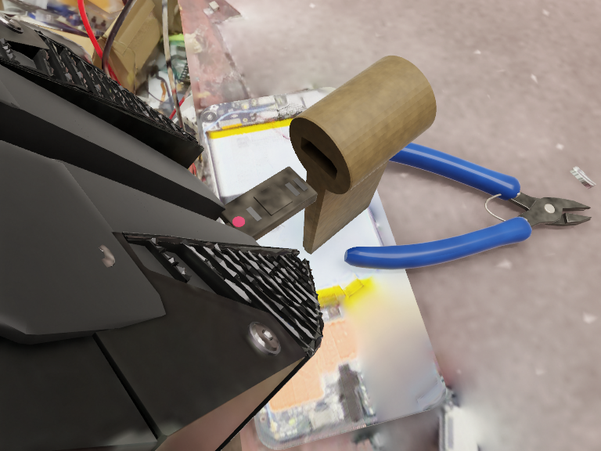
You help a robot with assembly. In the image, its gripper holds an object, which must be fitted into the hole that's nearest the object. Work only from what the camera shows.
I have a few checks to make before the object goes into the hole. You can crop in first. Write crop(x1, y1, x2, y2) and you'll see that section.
crop(210, 80, 390, 260)
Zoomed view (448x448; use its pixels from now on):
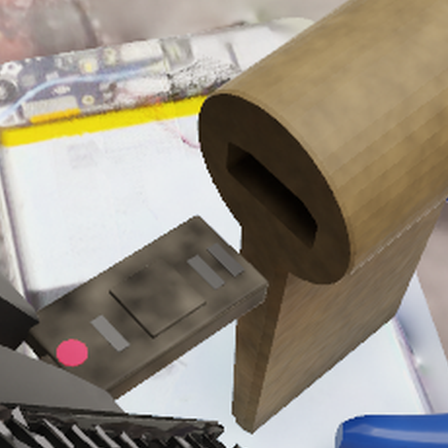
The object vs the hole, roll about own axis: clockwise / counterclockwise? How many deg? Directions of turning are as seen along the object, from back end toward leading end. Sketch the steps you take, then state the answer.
Across its leading end, its midline runs from (196, 221) to (268, 291)
Matched to the hole, that would run from (197, 219) to (268, 292)
So it's rolled about 2° counterclockwise
=> Counterclockwise, 2 deg
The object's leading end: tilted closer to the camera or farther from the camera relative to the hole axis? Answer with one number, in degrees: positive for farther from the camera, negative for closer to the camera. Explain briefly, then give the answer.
Leading end at (232, 255)
20 mm back along its center line: (98, 341)
If it were straight, that would be at (101, 353)
The difference has a component of 4.3 px closer to the camera
At about 2.19 px/mm, that's 4.3 / 2.19 = 2.0 mm
Its back end leans asin(2.0 / 20) = 6° that way, so its leading end points farther from the camera
=> +6
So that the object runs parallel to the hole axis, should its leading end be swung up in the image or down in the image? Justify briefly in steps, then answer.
Leading end at (232, 255)
20 mm back along its center line: (98, 341)
If it were straight, that would be at (101, 353)
The difference has a component of 12.0 px up in the image
At about 8.92 px/mm, that's 12.0 / 8.92 = 1.3 mm
Its back end leans asin(1.3 / 20) = 4° that way, so its leading end points down in the image
=> Up
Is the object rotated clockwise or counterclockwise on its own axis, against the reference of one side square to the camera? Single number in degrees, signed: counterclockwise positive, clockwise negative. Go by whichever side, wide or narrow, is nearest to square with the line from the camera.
+27
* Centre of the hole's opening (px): (270, 192)
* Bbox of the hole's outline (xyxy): [226, 142, 317, 249]
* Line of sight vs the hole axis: 64 deg
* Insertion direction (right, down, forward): [0.74, -0.59, 0.32]
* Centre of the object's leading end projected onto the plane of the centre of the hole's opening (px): (285, 215)
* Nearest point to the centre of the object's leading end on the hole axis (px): (216, 232)
